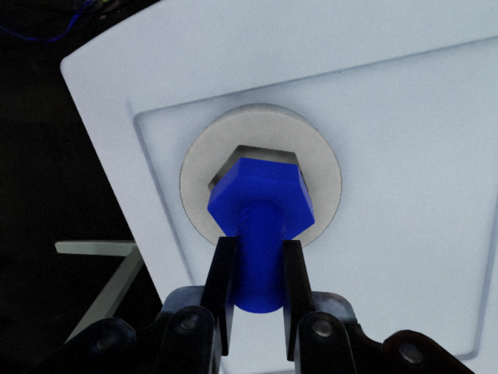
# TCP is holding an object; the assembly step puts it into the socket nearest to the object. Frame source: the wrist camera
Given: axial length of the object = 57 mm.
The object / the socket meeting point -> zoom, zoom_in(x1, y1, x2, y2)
zoom_in(180, 100, 430, 350)
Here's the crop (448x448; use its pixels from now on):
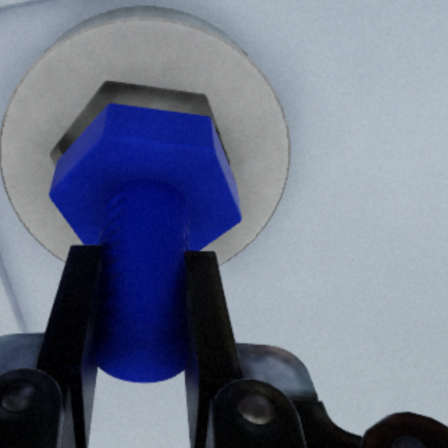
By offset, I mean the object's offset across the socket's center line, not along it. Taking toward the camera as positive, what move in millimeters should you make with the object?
-2.7 mm
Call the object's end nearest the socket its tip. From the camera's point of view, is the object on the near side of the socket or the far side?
The near side.
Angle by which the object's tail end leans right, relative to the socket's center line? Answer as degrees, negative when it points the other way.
-1.5
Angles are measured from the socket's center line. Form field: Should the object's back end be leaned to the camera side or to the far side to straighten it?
The back end should be leaned 17.1° to the camera side.
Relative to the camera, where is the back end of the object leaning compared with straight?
Away from the camera
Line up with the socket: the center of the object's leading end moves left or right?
Left
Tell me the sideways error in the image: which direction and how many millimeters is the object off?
Right, 1.3 mm
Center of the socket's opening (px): (142, 167)
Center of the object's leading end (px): (147, 172)
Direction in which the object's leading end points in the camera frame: [0.07, -0.65, 0.76]
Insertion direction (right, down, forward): [0.04, -0.40, 0.92]
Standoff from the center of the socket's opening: 9.5 mm
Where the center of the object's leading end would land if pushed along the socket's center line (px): (147, 159)
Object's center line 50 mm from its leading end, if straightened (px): (146, 283)
